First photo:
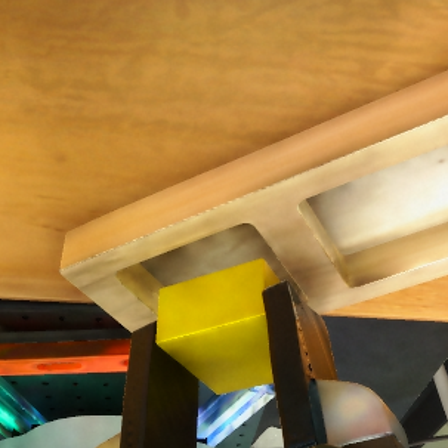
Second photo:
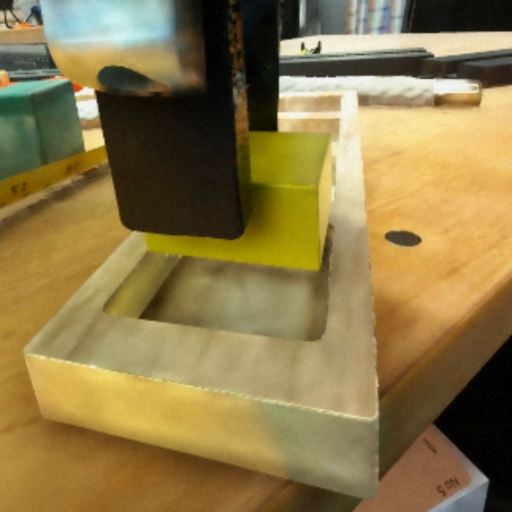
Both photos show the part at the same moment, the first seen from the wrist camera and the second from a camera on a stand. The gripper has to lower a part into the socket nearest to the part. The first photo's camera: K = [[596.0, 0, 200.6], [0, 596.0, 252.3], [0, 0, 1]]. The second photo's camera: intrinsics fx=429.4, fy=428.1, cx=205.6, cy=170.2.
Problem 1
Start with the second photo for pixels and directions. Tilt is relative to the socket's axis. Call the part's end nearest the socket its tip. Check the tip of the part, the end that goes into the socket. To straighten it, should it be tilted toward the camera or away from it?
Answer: Toward the camera
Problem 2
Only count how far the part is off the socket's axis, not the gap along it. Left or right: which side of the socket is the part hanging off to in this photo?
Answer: right
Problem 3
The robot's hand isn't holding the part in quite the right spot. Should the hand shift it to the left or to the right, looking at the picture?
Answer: It should shift it to the left.
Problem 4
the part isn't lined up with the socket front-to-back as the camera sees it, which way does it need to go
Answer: forward, toward the camera
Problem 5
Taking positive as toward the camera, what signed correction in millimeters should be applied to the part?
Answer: +4.7 mm
